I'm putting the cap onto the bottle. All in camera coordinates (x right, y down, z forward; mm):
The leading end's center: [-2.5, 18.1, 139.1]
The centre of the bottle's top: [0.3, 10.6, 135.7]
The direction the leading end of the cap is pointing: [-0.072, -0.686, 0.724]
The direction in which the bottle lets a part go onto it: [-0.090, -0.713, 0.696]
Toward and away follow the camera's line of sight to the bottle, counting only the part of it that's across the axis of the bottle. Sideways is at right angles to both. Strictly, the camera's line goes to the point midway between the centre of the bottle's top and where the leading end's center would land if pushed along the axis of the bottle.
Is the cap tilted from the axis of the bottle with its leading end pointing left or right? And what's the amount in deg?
Right, 1°
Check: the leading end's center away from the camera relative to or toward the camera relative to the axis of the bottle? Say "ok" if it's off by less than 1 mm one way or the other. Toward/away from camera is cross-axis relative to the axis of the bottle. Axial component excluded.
Away
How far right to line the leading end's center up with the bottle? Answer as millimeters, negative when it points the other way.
+3.5
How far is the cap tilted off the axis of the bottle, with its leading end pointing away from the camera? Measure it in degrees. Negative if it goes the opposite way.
+2
